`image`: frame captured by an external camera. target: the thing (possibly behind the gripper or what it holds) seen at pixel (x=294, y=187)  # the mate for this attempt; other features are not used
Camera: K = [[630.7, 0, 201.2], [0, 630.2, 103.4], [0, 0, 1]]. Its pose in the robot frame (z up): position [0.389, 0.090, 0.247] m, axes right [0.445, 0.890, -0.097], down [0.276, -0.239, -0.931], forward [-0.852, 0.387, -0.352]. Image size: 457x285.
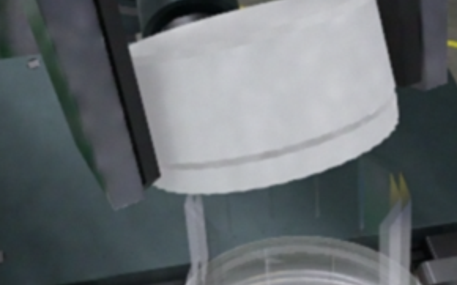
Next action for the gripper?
Swing the held cap's rear end 10° to the right and 7° toward the viewer, pivoting on its leading end. Shift the held cap 3.5 mm to the right and 2.8 mm toward the viewer. Then guide it straight on.

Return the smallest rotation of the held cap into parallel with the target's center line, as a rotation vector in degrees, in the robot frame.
[-5, 11, 0]

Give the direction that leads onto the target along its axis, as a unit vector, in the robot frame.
[0.00, 0.00, -1.00]

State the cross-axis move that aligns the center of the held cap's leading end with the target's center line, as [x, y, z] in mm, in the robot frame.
[4.2, 1.5, 0.0]

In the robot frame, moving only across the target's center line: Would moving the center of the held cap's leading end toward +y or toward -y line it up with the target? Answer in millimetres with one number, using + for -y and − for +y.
-1.5

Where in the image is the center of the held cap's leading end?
[268, 139]

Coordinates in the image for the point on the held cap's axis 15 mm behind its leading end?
[244, 43]

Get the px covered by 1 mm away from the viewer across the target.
3.3

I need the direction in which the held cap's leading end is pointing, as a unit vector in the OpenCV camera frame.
[0.26, 0.94, 0.21]

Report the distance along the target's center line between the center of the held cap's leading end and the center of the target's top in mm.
6.8 mm

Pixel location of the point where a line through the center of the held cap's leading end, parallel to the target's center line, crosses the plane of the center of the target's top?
[270, 180]
